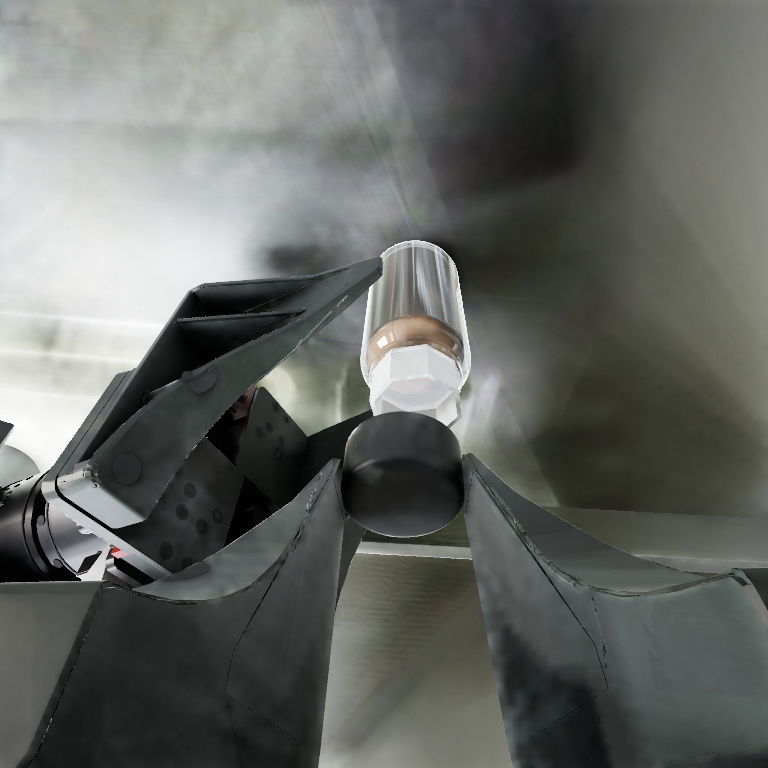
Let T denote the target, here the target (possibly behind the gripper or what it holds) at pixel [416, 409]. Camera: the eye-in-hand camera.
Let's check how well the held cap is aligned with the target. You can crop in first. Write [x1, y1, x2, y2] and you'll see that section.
[310, 350, 530, 570]
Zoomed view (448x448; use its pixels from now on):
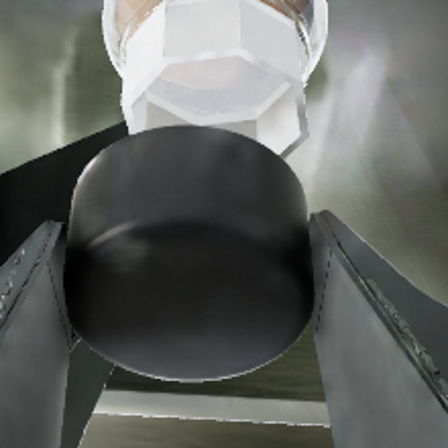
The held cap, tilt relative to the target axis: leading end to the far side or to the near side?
Far side
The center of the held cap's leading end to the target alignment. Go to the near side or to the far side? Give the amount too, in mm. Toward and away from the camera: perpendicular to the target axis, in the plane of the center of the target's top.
6.7 mm to the near side
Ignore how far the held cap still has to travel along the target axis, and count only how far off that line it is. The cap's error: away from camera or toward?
Away from the camera.
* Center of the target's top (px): x=216, y=121
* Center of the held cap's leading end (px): x=188, y=211
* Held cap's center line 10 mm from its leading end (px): x=187, y=260
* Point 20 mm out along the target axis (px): x=218, y=215
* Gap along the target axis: 13.4 mm
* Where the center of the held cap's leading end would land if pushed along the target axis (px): x=189, y=150
